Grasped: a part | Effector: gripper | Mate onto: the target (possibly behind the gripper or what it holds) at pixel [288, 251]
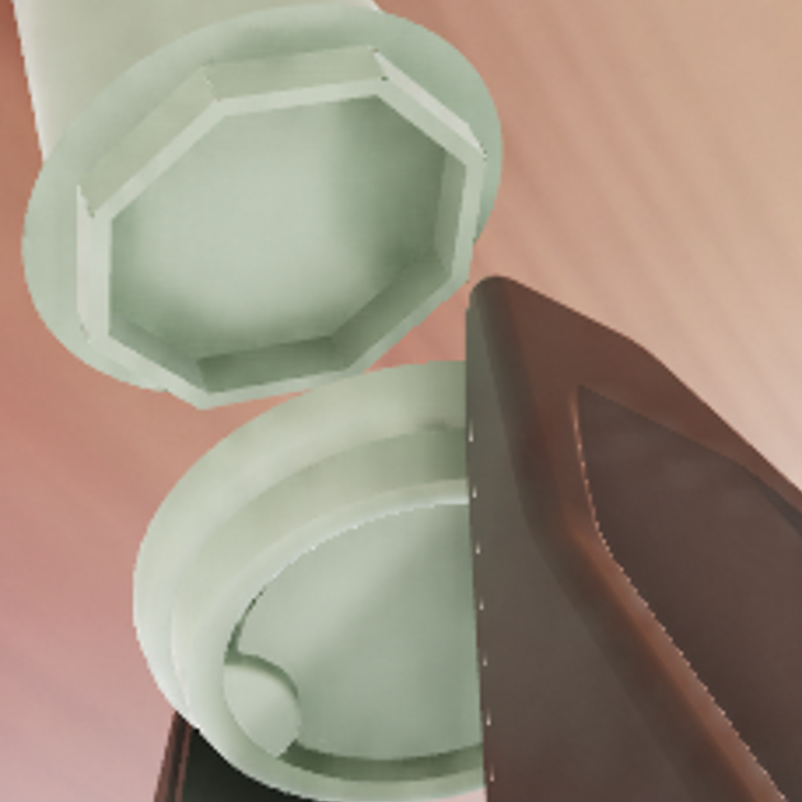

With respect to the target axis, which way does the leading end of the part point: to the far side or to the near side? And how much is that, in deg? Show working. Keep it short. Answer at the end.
If it were straight, the part would be seen about 54° from end-on
It's seen about 50° from end-on
Its tail end leans 54 - 50 = 4° to the near side, so its leading end points to the far side
Final answer: Far side, 4°

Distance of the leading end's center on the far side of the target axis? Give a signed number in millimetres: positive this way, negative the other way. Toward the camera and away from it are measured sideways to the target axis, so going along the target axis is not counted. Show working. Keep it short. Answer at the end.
Leading end at (412, 564), target at (288, 251)
Gap along the axis ≈ 22.1 mm
Pushed straight on, it lands at (309, 333)
Its miss has a component of 83.3 px to the far side
Scale that way ≈ 9.76 px/mm
Offset = 83.3 / 9.76 = 8.5 mm
Final answer: 8.5

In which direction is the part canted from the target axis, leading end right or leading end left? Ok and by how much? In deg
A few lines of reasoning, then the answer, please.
Leading end at (412, 564)
10 mm back along its center line: (442, 690)
If it were straight, that would be at (468, 688)
The difference has a component of 24.3 px left
At about 16.53 px/mm, that's 24.3 / 16.53 = 1.5 mm
Its tail end leans asin(1.5 / 10) = 9° that way, so its leading end points right
Final answer: Right, 9°
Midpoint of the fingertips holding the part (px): (415, 515)
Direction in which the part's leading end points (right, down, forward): [-0.17, -0.58, 0.80]
